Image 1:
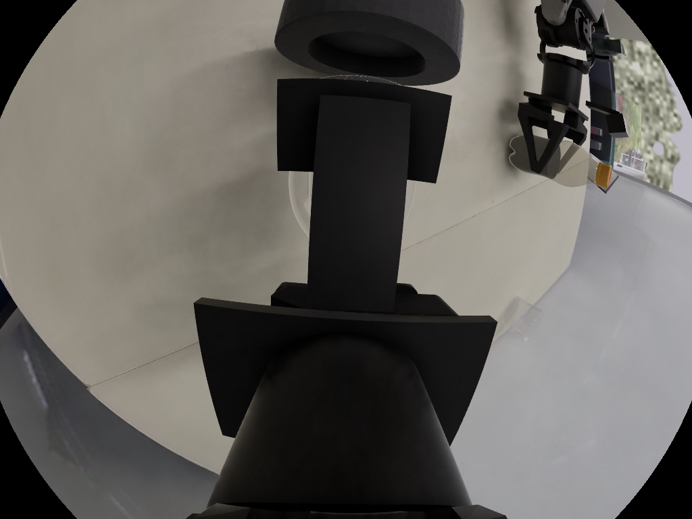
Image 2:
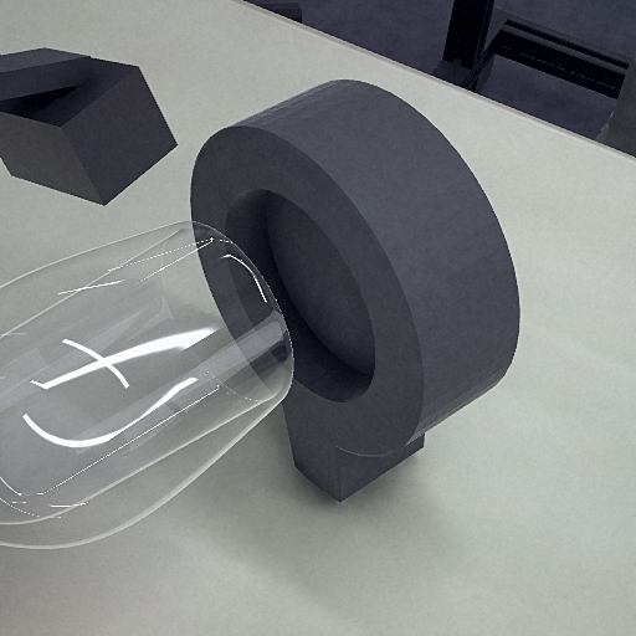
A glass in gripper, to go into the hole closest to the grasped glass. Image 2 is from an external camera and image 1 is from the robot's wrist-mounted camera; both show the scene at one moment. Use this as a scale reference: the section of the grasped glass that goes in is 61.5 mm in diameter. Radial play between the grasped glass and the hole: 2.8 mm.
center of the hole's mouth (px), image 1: (366, 57)
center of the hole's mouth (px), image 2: (296, 297)
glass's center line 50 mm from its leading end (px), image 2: (75, 400)
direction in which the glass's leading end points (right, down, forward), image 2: [0.72, -0.44, 0.54]
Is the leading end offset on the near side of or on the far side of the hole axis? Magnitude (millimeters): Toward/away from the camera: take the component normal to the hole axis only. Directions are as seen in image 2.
near side, 2 mm
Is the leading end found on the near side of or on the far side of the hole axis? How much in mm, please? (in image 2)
near side, 2 mm
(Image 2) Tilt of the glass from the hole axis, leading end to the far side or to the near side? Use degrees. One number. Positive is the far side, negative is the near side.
5
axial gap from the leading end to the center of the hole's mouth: 23 mm
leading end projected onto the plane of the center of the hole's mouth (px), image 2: (290, 278)
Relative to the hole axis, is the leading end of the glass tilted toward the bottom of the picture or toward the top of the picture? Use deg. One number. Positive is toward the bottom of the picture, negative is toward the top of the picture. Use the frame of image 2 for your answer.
-1
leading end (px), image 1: (359, 91)
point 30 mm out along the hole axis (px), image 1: (358, 104)
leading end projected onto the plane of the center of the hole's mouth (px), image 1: (365, 53)
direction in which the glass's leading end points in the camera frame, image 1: [0.07, -0.93, -0.37]
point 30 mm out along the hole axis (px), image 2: (211, 344)
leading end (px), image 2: (224, 314)
